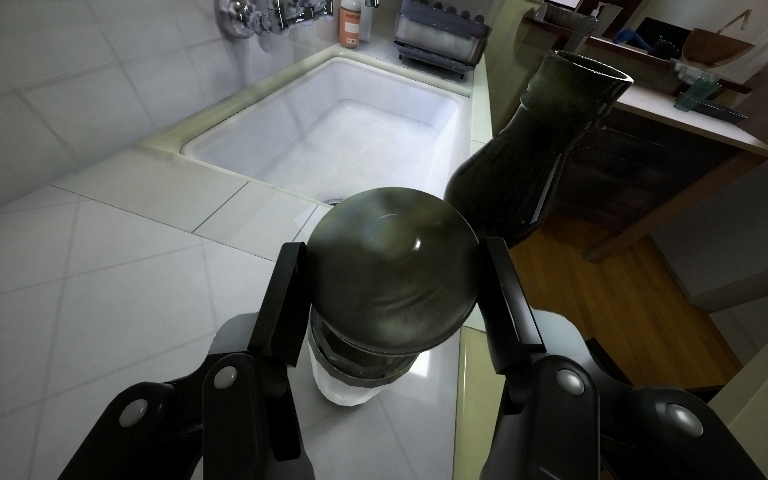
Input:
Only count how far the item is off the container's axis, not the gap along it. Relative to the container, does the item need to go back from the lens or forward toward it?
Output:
Forward toward the lens, 3.3 mm.
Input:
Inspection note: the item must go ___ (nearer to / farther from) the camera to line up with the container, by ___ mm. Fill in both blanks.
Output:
Nearer to, 3.3 mm
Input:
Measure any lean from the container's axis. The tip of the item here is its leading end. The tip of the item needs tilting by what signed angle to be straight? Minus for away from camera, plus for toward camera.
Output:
+11°
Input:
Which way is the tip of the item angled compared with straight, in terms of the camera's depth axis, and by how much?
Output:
Away from the camera, 11°
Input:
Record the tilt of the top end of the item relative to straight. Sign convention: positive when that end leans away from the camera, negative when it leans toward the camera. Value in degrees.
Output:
-11°
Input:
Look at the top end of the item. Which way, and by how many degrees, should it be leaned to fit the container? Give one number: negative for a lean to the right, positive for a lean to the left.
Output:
-11°
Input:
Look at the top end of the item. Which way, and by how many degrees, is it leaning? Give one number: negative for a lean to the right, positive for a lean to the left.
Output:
+11°
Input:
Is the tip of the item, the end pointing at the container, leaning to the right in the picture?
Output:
Yes
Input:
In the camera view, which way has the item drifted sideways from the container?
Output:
To the right
